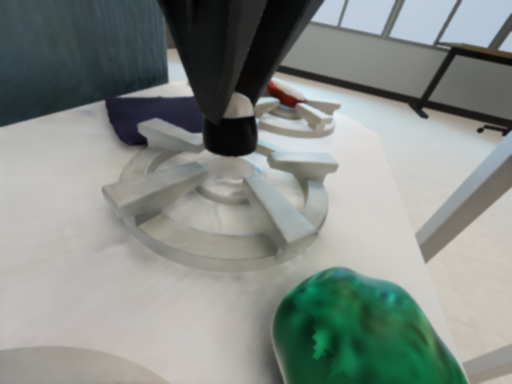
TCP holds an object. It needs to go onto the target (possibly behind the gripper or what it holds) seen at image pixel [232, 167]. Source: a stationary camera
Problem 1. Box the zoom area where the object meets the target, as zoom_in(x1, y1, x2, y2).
zoom_in(140, 90, 270, 220)
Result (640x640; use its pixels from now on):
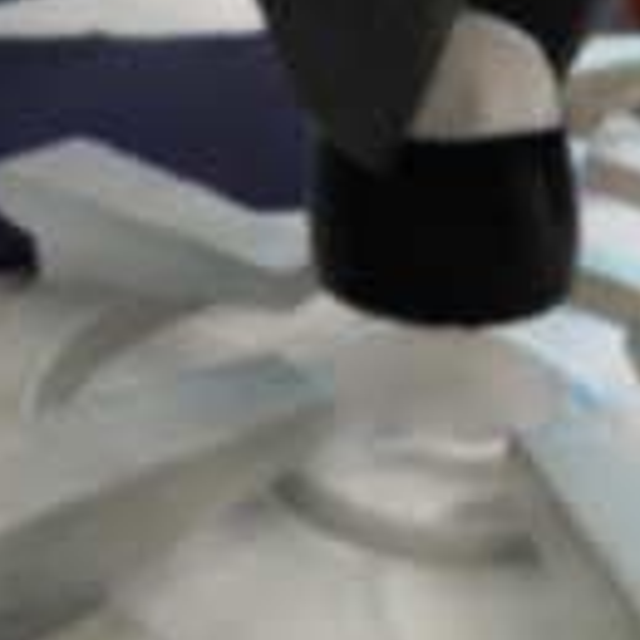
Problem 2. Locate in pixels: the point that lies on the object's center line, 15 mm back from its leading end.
(437, 150)
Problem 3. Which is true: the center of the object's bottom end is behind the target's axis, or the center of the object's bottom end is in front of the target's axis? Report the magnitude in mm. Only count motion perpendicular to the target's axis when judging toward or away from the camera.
5 mm in front
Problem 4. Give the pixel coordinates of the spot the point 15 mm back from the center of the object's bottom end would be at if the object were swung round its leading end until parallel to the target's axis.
(450, 157)
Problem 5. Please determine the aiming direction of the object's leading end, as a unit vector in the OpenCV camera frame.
[-0.05, 0.86, 0.50]
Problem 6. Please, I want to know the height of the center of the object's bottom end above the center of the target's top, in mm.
17
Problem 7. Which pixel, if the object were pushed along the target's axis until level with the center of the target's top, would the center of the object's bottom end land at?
(427, 401)
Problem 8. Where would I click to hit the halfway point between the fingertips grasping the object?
(423, 105)
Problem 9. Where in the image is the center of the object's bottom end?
(439, 281)
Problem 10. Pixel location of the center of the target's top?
(455, 383)
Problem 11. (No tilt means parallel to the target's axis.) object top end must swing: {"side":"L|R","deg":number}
{"side":"R","deg":6}
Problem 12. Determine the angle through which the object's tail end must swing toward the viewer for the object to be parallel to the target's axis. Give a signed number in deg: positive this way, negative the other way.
9
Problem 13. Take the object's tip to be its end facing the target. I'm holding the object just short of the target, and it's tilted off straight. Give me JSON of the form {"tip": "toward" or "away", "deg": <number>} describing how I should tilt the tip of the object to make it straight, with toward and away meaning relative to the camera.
{"tip": "away", "deg": 9}
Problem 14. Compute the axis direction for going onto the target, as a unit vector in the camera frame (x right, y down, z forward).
[-0.16, 0.77, 0.61]
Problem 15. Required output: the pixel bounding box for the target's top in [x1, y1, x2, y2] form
[316, 316, 587, 465]
